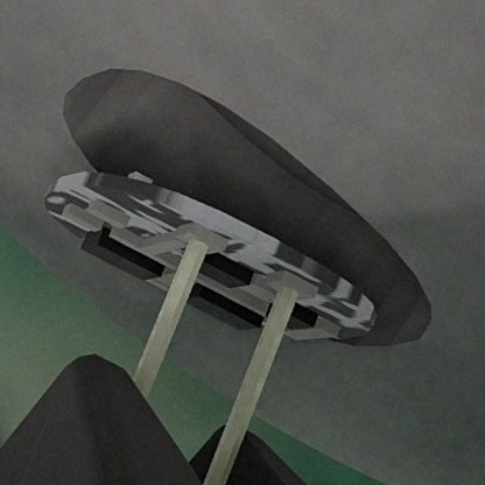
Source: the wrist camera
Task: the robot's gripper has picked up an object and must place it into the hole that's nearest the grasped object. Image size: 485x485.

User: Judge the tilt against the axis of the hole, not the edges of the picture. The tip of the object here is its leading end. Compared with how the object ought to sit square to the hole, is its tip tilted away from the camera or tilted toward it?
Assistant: Toward it
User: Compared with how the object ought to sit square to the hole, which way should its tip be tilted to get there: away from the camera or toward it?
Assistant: Away from the camera
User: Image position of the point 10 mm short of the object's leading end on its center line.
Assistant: (166, 358)
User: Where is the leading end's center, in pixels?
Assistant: (216, 237)
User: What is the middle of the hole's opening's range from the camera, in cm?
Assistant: 11.9 cm
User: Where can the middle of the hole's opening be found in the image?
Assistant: (239, 215)
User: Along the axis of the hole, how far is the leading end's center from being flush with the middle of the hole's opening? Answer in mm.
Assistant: 1.8 mm
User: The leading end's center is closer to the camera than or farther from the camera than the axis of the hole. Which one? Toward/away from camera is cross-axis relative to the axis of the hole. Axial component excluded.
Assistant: Farther
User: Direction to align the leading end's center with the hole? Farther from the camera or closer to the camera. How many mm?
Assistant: 1.8 mm closer
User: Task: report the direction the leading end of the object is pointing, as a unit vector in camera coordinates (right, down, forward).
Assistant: [0.38, -0.87, 0.31]
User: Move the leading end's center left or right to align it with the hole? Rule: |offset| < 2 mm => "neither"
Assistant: neither
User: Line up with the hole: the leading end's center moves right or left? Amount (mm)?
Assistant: 0.5 mm right
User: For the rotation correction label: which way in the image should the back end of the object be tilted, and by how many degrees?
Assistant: Left, 12.4°
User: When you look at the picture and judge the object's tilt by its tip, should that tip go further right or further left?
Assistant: The tip should go further right.
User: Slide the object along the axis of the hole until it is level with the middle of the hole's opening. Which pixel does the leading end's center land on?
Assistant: (229, 218)
